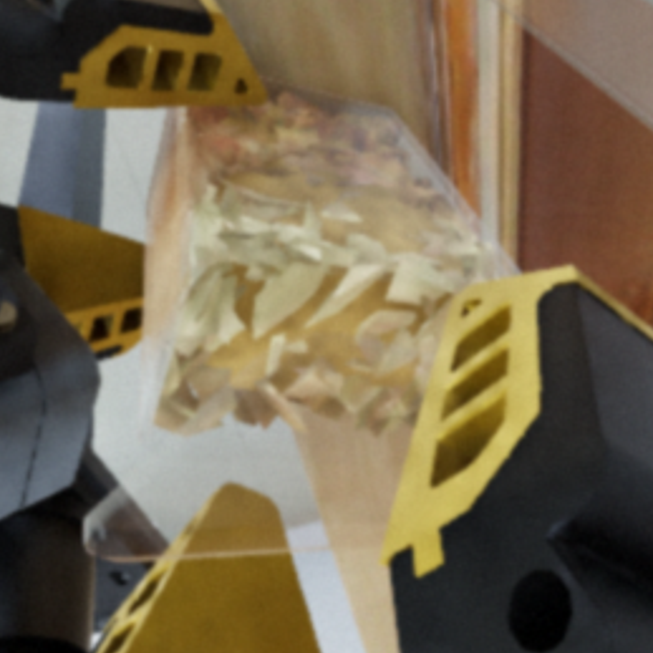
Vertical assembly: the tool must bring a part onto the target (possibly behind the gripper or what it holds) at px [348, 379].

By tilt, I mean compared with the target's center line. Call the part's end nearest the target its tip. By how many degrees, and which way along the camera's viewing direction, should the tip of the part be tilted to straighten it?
14.3° away from the camera

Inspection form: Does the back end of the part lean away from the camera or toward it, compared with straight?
The back end leans 14.3° away from the camera.

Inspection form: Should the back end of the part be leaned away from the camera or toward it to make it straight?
The back end should be leaned 14.3° toward the camera.

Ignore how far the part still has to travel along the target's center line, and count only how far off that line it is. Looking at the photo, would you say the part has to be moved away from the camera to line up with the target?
Yes

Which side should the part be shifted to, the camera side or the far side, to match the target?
The far side, 14.5 mm.

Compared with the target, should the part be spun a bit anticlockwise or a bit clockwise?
anticlockwise
